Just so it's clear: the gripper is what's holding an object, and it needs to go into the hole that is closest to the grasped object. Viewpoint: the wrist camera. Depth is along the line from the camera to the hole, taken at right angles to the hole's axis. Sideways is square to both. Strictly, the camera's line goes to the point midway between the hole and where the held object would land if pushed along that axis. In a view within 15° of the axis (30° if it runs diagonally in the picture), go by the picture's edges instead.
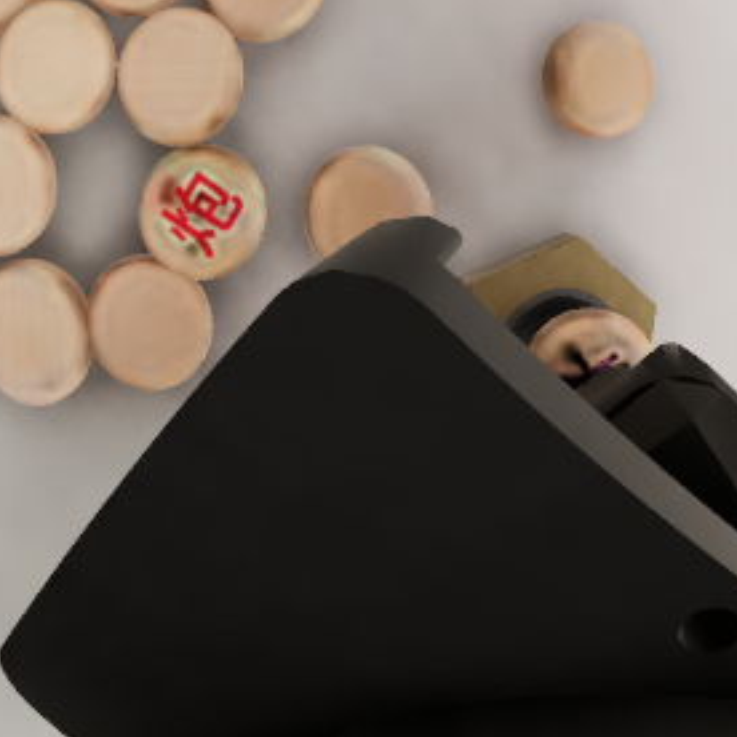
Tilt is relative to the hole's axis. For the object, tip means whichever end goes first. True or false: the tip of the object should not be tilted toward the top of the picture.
True

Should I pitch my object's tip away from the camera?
No.

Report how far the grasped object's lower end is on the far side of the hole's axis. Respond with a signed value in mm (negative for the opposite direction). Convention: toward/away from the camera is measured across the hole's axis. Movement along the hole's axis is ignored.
0

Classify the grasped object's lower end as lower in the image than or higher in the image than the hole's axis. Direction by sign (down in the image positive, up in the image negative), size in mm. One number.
0

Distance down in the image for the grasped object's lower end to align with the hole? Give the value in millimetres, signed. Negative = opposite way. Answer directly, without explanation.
0
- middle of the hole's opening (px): [561, 356]
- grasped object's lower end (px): [586, 366]
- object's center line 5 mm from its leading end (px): [590, 372]
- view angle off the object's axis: 17 degrees
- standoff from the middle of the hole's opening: 11 mm
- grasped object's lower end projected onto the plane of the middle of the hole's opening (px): [562, 355]
